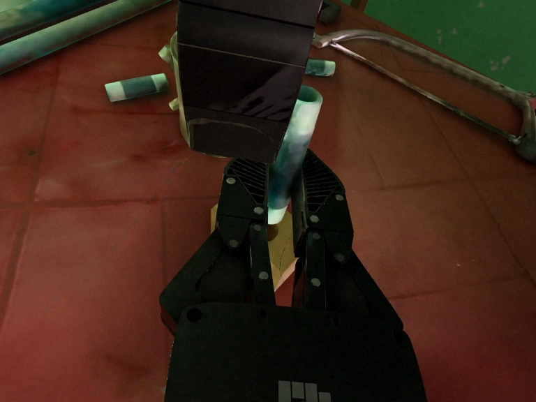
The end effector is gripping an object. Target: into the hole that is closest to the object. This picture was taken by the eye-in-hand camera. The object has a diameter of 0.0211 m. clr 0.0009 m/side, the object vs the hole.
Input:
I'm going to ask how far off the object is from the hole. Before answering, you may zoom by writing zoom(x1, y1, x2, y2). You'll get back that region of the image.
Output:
zoom(170, 140, 370, 340)
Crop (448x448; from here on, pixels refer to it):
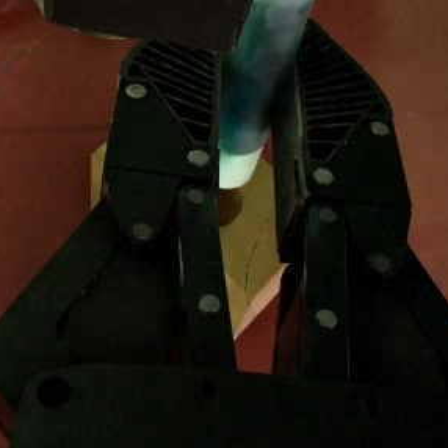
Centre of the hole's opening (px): [211, 199]
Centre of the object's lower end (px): [221, 165]
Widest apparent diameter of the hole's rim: 64 px
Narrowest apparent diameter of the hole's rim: 55 px
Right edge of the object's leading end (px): [252, 174]
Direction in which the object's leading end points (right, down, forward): [-0.18, 0.68, 0.71]
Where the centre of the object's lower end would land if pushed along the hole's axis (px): [206, 214]
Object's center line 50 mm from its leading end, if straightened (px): [252, 64]

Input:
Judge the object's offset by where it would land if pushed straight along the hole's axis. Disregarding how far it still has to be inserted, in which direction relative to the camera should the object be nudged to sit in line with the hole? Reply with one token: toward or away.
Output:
away

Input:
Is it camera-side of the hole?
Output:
Yes.

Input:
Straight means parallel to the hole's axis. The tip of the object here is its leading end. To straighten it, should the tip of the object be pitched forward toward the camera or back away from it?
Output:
The tip should be pitched back away from the camera.

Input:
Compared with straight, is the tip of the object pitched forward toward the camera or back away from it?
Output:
The tip is pitched forward toward the camera.
